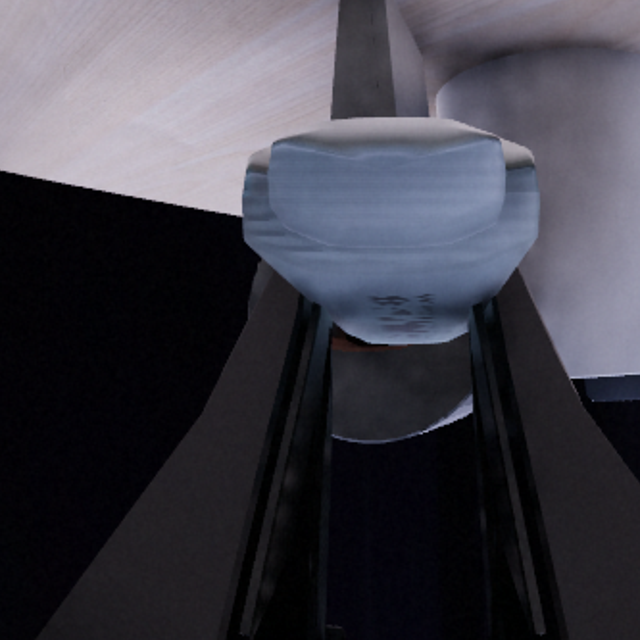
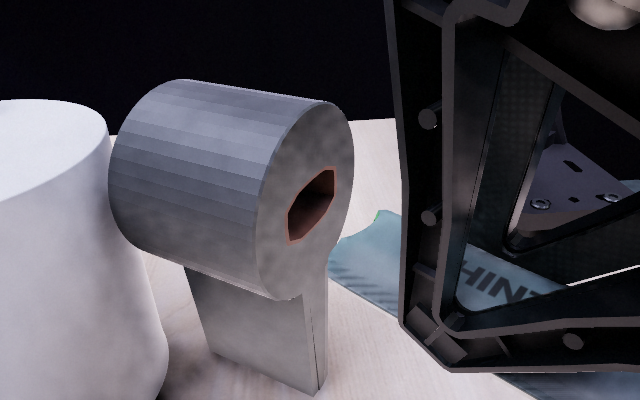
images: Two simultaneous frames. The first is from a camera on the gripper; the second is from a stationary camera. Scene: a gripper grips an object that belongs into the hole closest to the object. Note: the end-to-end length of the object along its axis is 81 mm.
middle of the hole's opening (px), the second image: (312, 203)
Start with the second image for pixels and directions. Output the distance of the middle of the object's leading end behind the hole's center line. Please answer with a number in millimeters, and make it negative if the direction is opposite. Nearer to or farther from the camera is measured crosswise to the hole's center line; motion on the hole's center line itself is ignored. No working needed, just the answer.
-11.6
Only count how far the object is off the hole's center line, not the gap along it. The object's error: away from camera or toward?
Toward the camera.
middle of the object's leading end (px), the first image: (407, 308)
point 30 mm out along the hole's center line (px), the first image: (319, 296)
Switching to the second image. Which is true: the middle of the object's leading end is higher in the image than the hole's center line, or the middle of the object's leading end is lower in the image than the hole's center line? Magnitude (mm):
6.8 mm lower
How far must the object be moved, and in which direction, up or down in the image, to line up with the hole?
6.8 mm up
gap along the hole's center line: 20.1 mm
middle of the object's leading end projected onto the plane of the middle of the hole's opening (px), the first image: (429, 317)
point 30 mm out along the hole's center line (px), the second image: (417, 231)
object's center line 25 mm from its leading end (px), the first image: (403, 287)
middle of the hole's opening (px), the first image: (367, 311)
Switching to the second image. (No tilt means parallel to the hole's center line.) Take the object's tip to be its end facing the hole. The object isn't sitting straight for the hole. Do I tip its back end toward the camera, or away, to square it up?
Away
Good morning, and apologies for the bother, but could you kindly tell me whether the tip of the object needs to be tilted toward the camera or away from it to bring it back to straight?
Toward
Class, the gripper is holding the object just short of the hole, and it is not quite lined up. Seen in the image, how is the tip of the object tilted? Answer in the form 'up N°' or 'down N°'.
up 9°
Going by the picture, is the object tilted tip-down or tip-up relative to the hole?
tip-up
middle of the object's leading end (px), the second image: (359, 244)
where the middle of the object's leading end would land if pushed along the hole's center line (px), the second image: (287, 223)
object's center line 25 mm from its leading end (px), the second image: (455, 291)
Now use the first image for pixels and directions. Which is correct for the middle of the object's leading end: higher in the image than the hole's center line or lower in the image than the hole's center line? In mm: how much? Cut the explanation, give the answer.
1.2 mm lower
